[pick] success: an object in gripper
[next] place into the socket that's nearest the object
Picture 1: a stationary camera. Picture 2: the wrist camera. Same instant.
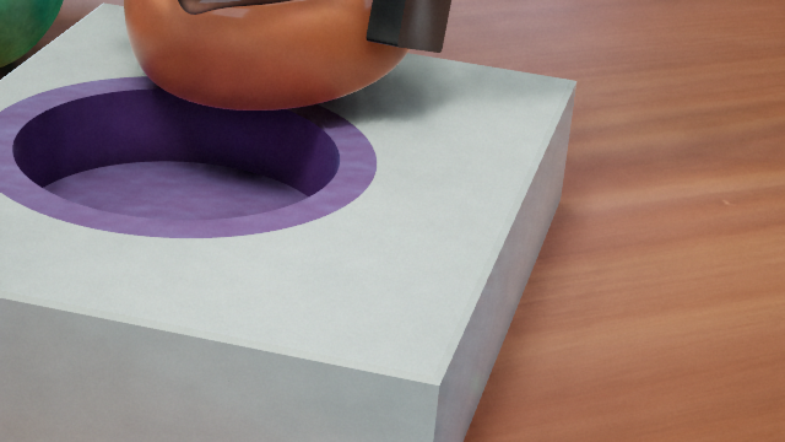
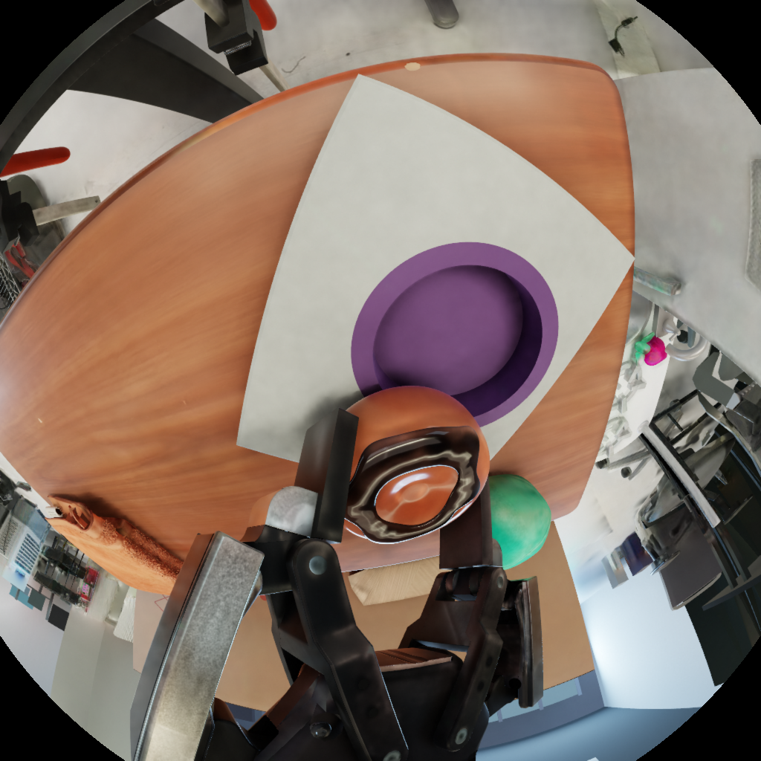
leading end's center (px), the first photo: [277, 45]
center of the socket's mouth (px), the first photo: [178, 149]
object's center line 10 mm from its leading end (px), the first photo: [272, 2]
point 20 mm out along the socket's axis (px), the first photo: [181, 50]
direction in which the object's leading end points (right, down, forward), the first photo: [0.06, 0.83, 0.55]
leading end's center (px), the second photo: [396, 450]
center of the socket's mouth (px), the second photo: [463, 353]
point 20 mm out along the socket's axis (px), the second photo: [482, 388]
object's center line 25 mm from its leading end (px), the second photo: [417, 498]
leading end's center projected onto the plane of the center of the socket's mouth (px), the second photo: [394, 436]
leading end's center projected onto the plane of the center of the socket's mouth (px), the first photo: [275, 79]
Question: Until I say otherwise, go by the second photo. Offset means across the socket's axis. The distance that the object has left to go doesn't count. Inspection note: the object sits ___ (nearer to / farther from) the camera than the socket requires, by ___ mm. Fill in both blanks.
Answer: Farther from, 28.4 mm
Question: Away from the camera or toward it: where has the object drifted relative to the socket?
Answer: Away from it
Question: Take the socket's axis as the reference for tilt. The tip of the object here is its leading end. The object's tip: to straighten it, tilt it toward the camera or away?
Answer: Toward, by 3°.
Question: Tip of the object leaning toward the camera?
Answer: No
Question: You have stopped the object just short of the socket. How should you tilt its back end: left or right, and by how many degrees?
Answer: Left, 11°
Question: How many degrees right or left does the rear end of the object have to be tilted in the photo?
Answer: 11° left.
